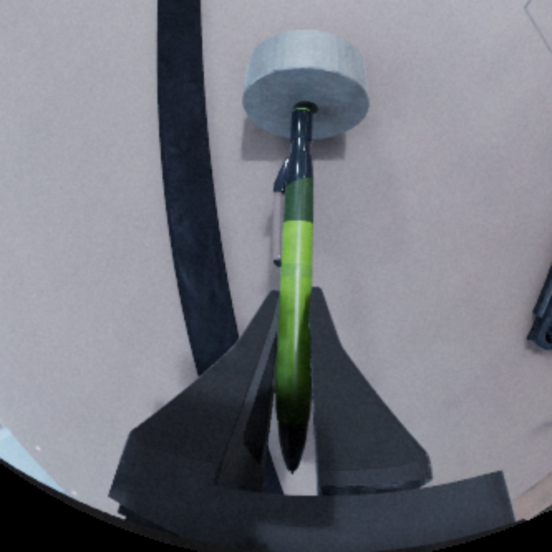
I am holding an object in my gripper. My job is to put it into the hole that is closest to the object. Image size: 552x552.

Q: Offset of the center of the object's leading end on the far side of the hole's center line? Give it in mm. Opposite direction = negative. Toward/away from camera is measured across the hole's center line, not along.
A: 2
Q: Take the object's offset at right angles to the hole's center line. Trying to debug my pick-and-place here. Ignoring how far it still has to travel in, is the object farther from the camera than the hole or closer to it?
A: Farther
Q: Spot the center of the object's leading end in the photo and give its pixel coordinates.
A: x=302, y=111
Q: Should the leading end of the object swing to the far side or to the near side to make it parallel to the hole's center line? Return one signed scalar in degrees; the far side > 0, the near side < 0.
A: 1
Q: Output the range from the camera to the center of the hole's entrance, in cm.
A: 16.6 cm
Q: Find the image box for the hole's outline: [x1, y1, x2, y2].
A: [293, 101, 318, 115]
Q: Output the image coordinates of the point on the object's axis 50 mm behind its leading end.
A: x=298, y=219
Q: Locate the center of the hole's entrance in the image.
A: x=305, y=108
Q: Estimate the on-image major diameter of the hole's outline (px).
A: 25 px
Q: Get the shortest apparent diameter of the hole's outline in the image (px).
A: 14 px
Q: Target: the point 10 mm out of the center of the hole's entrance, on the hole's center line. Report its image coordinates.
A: x=305, y=127
